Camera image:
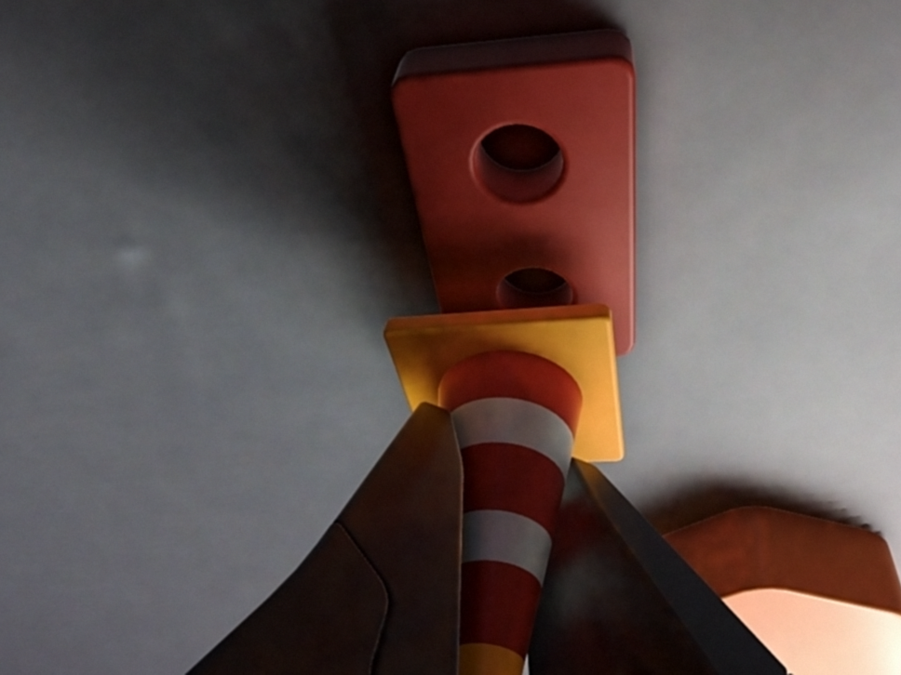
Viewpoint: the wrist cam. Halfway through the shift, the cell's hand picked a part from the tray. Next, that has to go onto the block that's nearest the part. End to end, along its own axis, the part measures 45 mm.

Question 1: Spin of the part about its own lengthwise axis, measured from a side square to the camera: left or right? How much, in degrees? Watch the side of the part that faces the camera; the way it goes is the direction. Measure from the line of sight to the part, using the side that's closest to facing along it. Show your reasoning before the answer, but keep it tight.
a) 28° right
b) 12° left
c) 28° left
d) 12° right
Across its leading end, its midline runs from (410, 390) to (617, 380)
Square to the camera, that would run from (407, 375) to (616, 396)
So it's rolled about 12° left
So: b
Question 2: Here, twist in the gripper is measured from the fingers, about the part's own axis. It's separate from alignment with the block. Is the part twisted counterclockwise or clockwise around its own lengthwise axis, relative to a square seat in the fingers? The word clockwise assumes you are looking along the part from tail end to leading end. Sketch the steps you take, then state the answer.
Across its leading end, its midline runs from (410, 390) to (617, 380)
Square in the fingers, that would run from (414, 348) to (602, 421)
So it's rolled about 35° counterclockwise
So: counterclockwise
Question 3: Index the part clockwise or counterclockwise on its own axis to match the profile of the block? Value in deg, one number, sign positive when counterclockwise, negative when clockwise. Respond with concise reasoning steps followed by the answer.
Across its leading end, its midline runs from (410, 390) to (617, 380)
Matched to the block, that would run from (410, 388) to (617, 383)
So it's rolled about 2° counterclockwise
So: -2
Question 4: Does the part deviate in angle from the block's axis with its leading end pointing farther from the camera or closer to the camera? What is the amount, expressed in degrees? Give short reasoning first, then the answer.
Leading end at (511, 385)
30 mm back along its center line: (491, 597)
If it were straight, that would be at (493, 599)
The difference has a component of 1.5 px closer to the camera
At about 4.37 px/mm, that's 1.5 / 4.37 = 0.3 mm
Its tail end leans asin(0.3 / 30) = 1° that way, so its leading end points farther from the camera
So: farther, 1°
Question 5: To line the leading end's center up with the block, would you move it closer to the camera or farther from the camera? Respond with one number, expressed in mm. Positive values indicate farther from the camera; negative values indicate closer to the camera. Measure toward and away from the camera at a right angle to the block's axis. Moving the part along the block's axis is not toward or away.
-21.2
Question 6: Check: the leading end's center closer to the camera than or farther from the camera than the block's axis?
farther
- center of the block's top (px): (527, 237)
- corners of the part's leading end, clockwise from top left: (384, 316), (610, 300), (623, 447), (433, 452)
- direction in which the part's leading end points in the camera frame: [0.11, -0.68, 0.72]
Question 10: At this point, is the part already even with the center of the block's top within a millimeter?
no
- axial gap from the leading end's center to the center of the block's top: 5.2 mm
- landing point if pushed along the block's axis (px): (513, 357)
